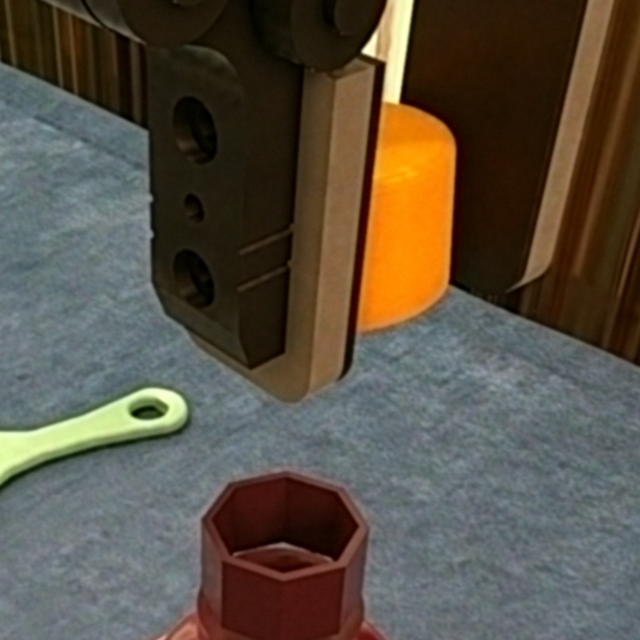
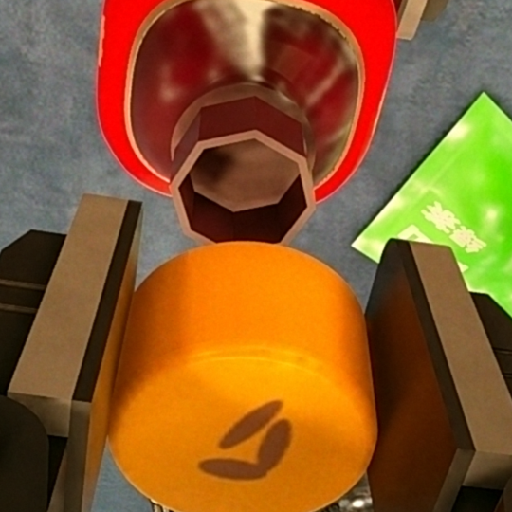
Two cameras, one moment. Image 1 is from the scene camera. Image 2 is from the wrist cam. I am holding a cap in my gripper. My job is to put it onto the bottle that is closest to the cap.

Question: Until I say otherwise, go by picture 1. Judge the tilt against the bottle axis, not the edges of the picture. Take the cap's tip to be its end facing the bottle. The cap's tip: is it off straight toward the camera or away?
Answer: Toward, by 3°.
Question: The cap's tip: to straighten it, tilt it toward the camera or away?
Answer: Away, by 3°.
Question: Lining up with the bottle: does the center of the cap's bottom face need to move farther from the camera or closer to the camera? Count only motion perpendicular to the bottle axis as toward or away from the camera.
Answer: Farther
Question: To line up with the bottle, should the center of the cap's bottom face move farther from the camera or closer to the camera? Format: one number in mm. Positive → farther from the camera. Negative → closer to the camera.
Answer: 2.4
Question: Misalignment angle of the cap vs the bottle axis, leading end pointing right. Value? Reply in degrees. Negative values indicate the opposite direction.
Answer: 4
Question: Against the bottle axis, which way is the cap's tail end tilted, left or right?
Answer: Left
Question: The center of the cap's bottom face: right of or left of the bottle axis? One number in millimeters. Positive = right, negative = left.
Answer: 3.2
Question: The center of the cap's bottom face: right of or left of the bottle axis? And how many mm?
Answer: Right, 3.2 mm
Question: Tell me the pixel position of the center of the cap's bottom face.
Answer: (324,276)
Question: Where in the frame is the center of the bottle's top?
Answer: (284,522)
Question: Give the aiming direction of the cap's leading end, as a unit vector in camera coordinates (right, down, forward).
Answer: [0.06, 0.80, 0.60]
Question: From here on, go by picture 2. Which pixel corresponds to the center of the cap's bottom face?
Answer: (244,336)
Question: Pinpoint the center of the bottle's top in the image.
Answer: (243,197)
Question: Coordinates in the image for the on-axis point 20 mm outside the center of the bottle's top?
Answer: (243,262)
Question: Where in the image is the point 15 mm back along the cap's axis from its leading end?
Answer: (242,428)
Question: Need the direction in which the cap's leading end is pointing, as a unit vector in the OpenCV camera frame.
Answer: [0.01, -0.61, 0.79]
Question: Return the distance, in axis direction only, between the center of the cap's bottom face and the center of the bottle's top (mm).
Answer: 43.0 mm
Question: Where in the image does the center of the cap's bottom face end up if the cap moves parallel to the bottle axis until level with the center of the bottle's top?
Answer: (244,176)
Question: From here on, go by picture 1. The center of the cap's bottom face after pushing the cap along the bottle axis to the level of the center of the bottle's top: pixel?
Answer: (305,534)
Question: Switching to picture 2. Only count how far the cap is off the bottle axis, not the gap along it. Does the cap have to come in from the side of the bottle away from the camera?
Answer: No
